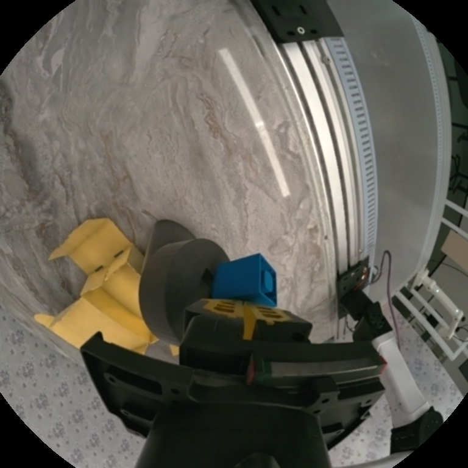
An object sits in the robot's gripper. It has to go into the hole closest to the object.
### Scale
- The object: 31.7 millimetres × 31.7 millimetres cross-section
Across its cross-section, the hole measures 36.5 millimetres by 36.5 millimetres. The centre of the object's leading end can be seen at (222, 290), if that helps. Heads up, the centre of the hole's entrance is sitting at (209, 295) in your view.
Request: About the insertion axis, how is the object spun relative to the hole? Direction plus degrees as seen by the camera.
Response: CCW 9°
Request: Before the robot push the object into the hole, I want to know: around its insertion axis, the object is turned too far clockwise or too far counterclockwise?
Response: Too far counterclockwise
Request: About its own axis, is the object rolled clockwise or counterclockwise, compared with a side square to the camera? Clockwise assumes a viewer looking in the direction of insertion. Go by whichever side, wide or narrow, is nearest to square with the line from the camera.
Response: Clockwise
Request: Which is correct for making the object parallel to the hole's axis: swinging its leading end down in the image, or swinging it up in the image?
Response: Up
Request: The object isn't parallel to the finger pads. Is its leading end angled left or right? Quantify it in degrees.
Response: Left, 53°
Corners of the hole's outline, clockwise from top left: (206, 267), (225, 290), (213, 322), (190, 302)
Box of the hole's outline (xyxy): [190, 267, 225, 322]
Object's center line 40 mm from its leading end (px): (265, 281)
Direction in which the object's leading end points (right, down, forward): [-0.84, 0.30, 0.45]
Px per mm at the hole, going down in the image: 1.1
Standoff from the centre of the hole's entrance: 13.5 mm
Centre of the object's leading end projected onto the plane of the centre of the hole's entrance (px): (209, 290)
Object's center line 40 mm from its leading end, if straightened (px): (266, 289)
